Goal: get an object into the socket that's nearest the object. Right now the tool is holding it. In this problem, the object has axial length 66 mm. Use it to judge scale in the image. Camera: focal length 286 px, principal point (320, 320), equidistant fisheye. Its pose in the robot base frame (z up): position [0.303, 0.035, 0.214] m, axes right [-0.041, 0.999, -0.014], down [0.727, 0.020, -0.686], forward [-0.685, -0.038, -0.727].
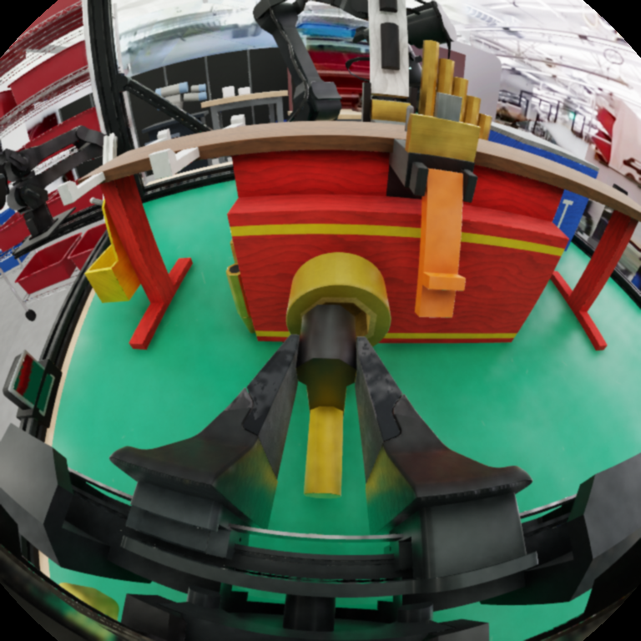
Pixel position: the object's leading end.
(328, 323)

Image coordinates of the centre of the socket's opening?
(338, 325)

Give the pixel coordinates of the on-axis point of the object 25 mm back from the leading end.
(326, 371)

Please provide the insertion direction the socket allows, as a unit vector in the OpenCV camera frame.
[0.04, -0.73, 0.69]

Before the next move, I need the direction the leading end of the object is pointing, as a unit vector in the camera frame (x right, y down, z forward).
[0.05, -0.72, 0.69]

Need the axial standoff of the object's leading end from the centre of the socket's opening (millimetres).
2.7

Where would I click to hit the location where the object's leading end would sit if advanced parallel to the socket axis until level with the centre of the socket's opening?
(329, 318)

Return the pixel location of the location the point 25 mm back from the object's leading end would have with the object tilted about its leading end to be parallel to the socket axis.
(327, 371)

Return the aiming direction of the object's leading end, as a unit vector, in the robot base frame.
[-1.00, 0.01, -0.01]

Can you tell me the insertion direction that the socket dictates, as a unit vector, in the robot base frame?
[-1.00, 0.00, 0.00]

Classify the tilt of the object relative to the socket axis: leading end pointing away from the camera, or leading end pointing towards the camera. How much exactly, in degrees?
0 degrees

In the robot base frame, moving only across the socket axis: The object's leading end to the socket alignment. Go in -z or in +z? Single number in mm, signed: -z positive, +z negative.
4.1

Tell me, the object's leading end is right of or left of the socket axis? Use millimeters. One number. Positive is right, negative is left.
-4.2

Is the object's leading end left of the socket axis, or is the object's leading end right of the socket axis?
left

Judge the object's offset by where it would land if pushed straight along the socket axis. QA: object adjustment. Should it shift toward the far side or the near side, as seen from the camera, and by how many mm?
Far side, 4.1 mm

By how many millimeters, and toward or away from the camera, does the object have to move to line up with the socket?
4.1 mm away from the camera.

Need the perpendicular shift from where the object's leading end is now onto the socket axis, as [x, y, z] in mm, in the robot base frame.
[0.0, 4.3, -4.1]

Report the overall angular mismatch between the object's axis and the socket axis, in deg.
1
